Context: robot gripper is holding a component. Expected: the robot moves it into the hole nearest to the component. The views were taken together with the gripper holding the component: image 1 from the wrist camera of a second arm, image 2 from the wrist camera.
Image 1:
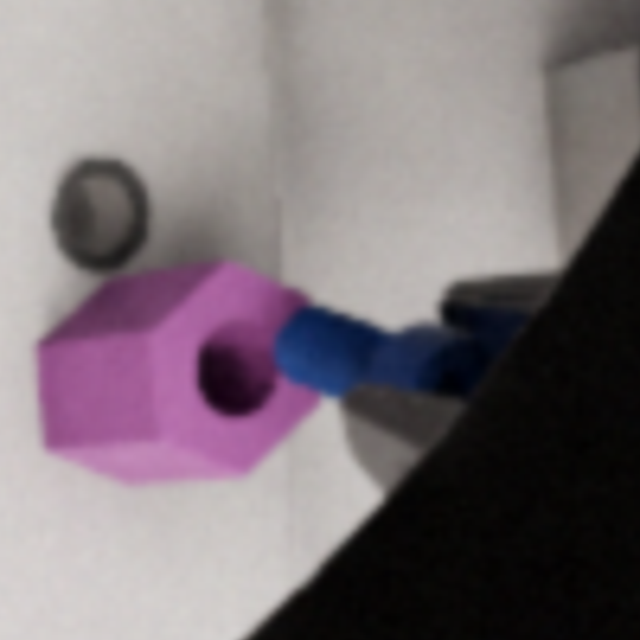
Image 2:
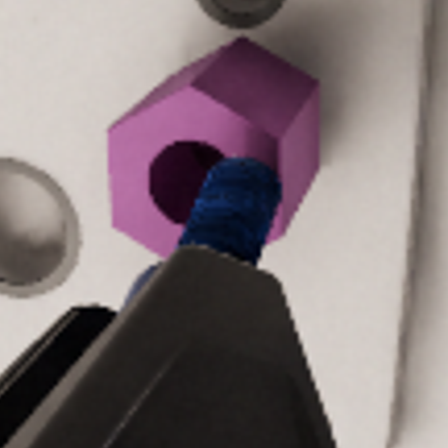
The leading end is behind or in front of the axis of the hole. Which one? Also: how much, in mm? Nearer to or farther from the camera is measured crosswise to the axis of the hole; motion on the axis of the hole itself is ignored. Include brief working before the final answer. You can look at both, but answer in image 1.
Image 1: leading end at (304, 342), hole at (238, 368)
Image 2: leading end at (245, 185), hole at (192, 184)
Let g be the gap along the axis, d the offset away from image 1's camera, and s the offset downward in image 1
s ≈ -1.7 mm
In image 1 it looks 6.9 mm out along the axis: 0.53 g + 0.85 d = 6.9
In image 2 it looks -3.4 mm out along the axis: 0.42 g - 0.51 d + 0.76 s = -3.4
Solving: g = 2.8 mm, d = 6.4 mm
=> Behind, 6.4 mm
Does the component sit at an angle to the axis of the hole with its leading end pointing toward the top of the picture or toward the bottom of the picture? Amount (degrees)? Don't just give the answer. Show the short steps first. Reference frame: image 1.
Leading end at (304, 342)
20 mm back along its center line: (410, 384)
If it were straight, that would be at (412, 327)
The difference has a component of 56.3 px toward the bottom of the picture
At about 10.15 px/mm, that's 56.3 / 10.15 = 5.5 mm
Its rear end leans asin(5.5 / 20) = 16° that way, so its leading end points toward the top of the picture
=> Up, 16°
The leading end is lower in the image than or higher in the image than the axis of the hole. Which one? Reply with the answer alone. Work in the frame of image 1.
Higher
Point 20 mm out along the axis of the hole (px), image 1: (344, 354)
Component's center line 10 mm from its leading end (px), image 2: (222, 243)
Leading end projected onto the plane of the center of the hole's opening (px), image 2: (251, 177)
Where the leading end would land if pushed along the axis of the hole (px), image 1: (290, 344)
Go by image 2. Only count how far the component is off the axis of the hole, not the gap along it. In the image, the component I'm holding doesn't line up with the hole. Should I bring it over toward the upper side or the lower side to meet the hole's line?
lower
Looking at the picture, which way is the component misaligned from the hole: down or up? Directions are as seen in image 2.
Up
